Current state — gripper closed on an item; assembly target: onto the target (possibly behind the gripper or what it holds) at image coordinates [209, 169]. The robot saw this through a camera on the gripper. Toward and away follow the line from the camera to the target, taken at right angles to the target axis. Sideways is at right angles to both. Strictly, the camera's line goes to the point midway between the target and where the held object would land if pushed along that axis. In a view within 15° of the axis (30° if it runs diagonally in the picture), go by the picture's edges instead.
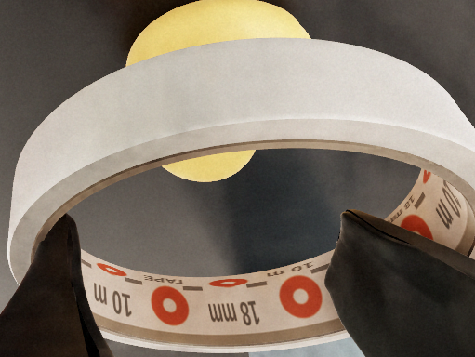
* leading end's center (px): [216, 194]
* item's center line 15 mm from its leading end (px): [231, 257]
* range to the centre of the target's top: 13.3 cm
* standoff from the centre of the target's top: 9.3 mm
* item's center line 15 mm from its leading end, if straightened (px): [232, 258]
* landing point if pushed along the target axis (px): [207, 160]
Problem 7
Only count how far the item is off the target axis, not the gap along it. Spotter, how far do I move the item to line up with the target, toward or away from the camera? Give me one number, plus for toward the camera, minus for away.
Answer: -3.7 mm
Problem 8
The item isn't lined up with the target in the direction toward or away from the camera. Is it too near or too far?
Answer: Too near
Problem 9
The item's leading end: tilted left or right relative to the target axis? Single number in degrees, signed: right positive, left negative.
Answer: 0
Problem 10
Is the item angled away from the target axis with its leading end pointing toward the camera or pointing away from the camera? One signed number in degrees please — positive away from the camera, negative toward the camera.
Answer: 1
